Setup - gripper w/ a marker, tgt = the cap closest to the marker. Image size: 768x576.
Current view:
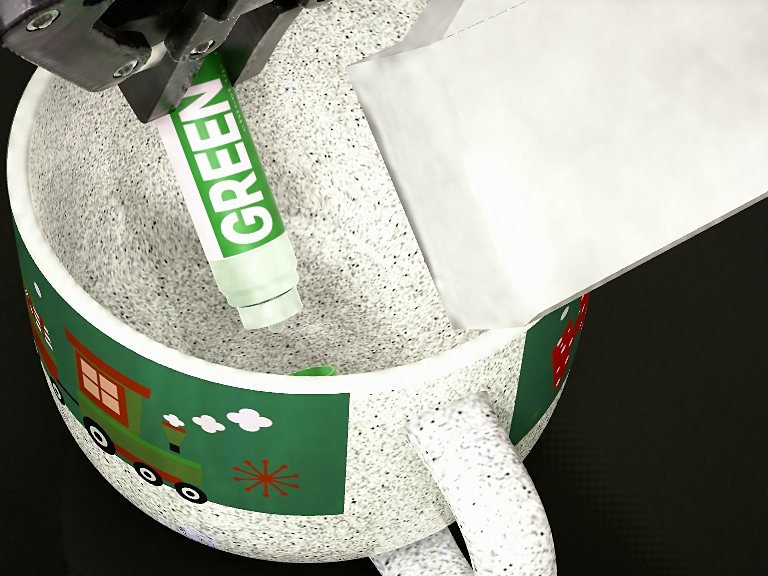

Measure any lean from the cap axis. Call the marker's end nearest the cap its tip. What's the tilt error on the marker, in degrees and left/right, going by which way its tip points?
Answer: 3° right
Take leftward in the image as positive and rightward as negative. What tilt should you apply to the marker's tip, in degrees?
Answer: 3°
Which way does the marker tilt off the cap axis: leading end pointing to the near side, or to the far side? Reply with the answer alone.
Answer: far side
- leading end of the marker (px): (279, 332)
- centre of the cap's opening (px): (301, 378)
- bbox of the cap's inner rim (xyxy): [269, 366, 332, 391]
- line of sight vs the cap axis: 77 degrees
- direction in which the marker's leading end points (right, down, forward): [0.33, 0.91, 0.24]
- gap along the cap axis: 12 mm
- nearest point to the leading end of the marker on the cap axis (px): (285, 328)
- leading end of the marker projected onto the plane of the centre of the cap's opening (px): (295, 381)
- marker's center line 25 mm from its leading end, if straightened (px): (244, 222)
